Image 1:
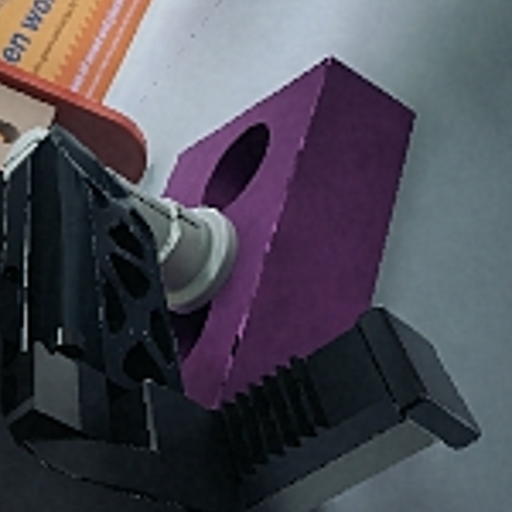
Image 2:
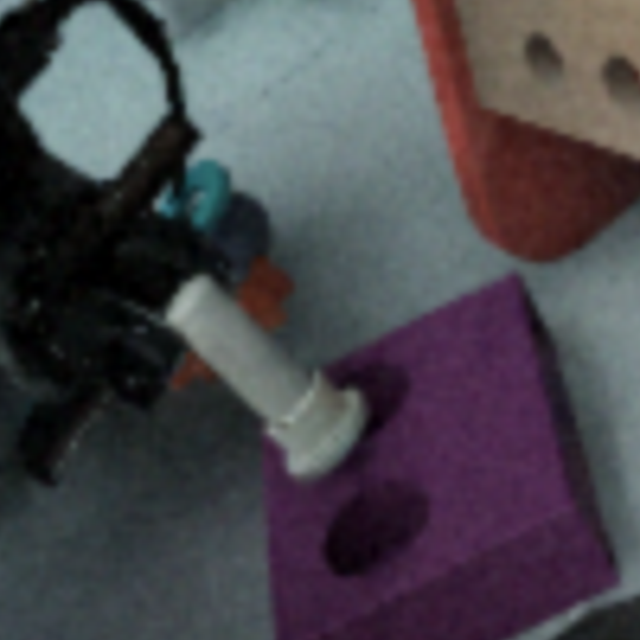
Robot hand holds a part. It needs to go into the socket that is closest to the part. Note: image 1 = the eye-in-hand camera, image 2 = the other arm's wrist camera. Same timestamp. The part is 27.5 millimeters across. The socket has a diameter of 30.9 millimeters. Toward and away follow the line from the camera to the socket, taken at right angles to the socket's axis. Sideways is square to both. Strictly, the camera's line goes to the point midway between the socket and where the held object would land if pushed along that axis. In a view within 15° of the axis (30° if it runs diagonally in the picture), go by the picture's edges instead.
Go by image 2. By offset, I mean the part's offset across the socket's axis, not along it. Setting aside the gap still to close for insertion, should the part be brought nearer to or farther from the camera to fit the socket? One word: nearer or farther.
farther

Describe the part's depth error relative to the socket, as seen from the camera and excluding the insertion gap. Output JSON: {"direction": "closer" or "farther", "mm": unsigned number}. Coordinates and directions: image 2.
{"direction": "closer", "mm": 12.8}

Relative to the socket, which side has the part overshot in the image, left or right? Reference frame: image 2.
Left

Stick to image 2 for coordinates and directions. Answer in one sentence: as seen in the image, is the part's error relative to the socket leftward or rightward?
Its error is leftward.

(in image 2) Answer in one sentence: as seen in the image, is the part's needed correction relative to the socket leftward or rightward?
Its needed correction is rightward.

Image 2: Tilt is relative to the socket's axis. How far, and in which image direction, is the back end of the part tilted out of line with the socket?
12° to the left
